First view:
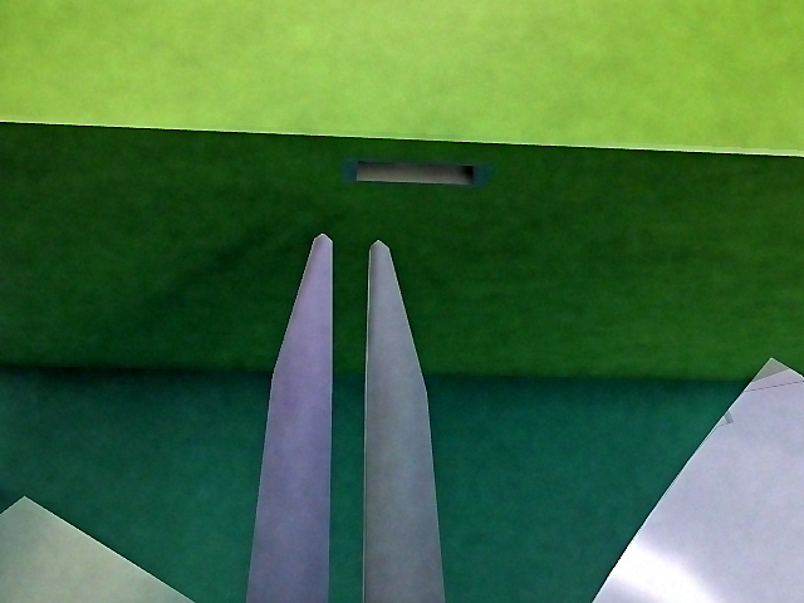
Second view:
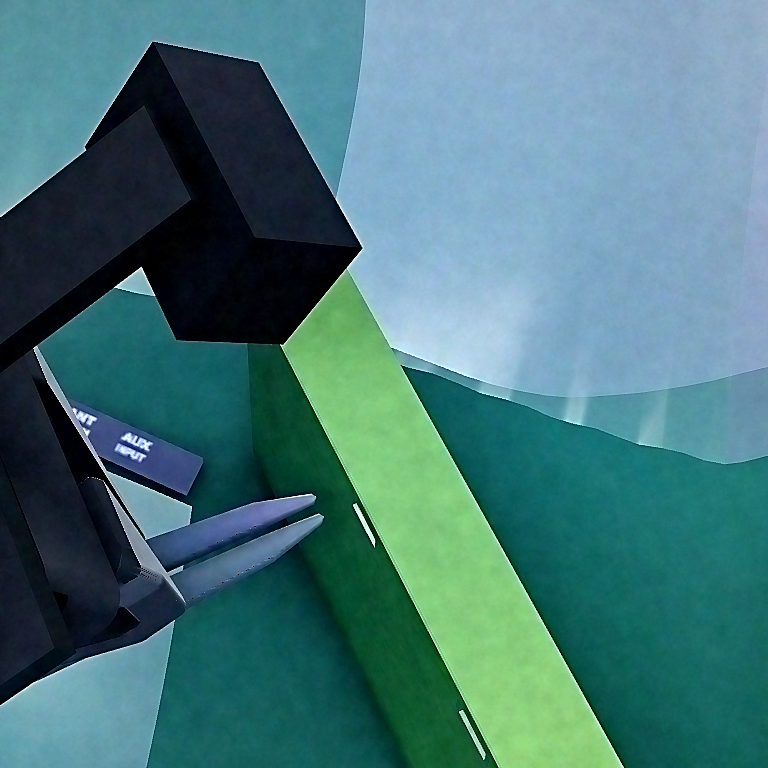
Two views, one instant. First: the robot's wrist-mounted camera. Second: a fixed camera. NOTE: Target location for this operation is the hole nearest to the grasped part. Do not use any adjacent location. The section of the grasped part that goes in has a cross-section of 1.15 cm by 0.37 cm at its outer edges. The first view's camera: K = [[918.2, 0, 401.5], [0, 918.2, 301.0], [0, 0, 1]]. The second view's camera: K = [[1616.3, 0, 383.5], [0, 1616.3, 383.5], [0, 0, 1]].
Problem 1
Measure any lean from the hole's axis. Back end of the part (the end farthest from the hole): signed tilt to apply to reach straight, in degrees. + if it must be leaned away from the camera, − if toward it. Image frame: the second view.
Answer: -3°

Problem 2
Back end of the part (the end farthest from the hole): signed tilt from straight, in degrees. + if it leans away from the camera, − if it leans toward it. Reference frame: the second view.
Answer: 3°

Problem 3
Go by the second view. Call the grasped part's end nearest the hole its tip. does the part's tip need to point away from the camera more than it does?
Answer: yes

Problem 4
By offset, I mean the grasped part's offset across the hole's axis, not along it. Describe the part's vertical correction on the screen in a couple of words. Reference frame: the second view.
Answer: Move it down

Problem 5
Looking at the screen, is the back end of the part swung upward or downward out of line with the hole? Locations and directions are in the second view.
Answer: downward

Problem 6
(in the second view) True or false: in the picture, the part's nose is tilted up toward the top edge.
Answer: True

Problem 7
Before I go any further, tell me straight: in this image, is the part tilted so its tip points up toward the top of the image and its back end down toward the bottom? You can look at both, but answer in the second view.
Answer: Yes
